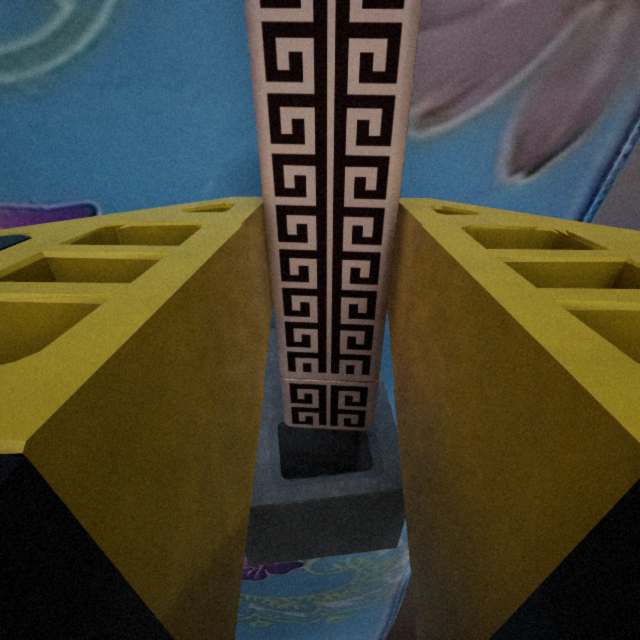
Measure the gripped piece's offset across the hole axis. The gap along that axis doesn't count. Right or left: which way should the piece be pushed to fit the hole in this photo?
It should be pushed to the left.
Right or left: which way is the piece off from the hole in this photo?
It's off to the right.
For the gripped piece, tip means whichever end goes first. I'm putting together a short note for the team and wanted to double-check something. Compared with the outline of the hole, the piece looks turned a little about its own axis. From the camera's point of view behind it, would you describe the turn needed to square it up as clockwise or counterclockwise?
Counterclockwise
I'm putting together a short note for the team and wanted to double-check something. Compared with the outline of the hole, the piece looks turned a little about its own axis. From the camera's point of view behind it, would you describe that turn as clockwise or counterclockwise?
Clockwise
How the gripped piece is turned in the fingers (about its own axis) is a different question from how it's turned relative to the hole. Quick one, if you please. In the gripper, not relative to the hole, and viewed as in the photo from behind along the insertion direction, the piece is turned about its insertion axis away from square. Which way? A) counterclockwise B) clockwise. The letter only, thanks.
B
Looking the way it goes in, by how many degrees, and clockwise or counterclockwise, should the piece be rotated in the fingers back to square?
It should be rotated 3° counterclockwise back to square.
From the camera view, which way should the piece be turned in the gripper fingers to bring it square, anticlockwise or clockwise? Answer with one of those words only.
anticlockwise
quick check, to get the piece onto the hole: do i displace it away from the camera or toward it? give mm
away from the camera, 2.3 mm
